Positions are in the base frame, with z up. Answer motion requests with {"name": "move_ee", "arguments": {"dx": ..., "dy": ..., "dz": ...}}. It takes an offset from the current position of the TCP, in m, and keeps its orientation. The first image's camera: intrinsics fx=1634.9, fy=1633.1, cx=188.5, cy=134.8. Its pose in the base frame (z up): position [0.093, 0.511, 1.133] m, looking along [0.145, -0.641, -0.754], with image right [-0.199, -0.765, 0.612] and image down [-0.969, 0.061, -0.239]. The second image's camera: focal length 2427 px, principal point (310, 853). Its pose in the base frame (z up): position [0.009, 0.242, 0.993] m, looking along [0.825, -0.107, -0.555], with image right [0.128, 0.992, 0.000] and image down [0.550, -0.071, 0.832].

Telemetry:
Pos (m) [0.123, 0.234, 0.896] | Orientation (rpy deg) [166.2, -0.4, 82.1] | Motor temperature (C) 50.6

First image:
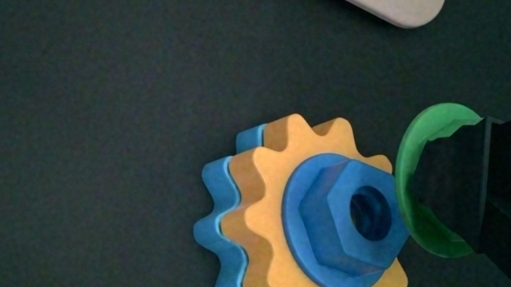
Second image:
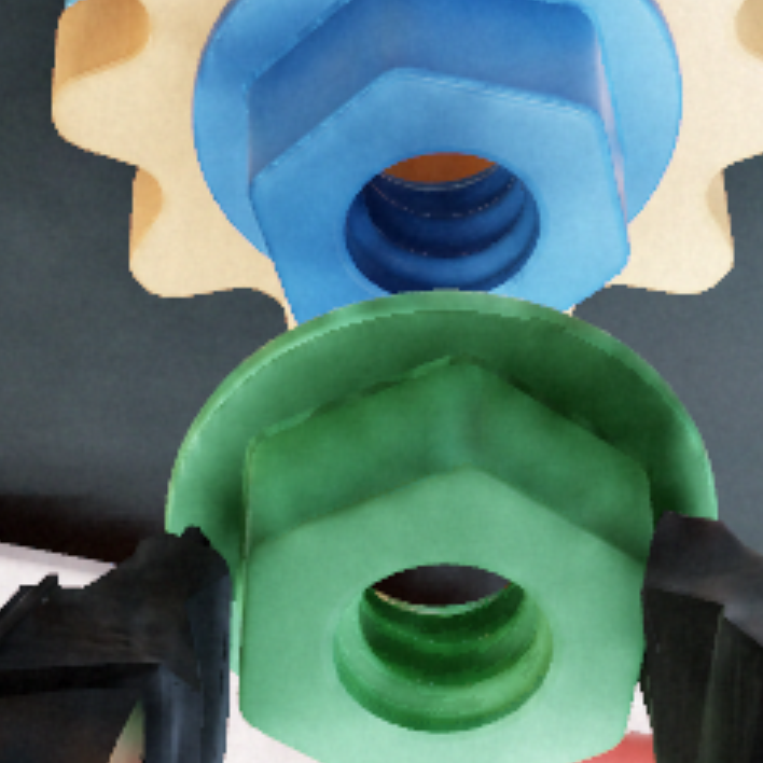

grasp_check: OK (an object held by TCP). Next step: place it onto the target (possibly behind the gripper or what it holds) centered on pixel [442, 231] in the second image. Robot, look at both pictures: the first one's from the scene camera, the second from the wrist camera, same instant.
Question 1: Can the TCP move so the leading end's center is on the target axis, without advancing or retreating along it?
{"name": "move_ee", "arguments": {"dx": -0.003, "dy": 0.001, "dz": 0.000}}
